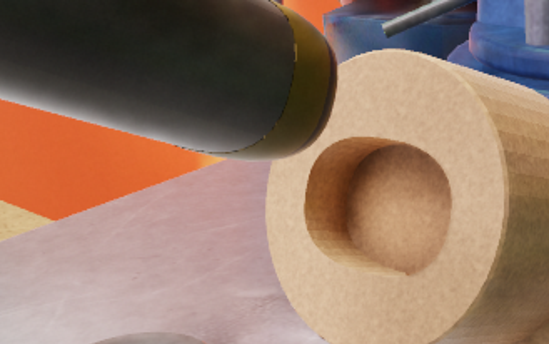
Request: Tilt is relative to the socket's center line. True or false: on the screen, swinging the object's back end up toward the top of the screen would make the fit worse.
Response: True
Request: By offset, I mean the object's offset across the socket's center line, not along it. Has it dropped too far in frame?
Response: No
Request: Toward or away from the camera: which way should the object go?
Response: Away from the camera
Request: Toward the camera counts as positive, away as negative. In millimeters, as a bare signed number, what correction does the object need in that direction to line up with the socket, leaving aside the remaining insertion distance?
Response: -2.6
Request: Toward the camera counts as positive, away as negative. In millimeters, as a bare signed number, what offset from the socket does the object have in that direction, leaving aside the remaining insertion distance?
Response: 2.6
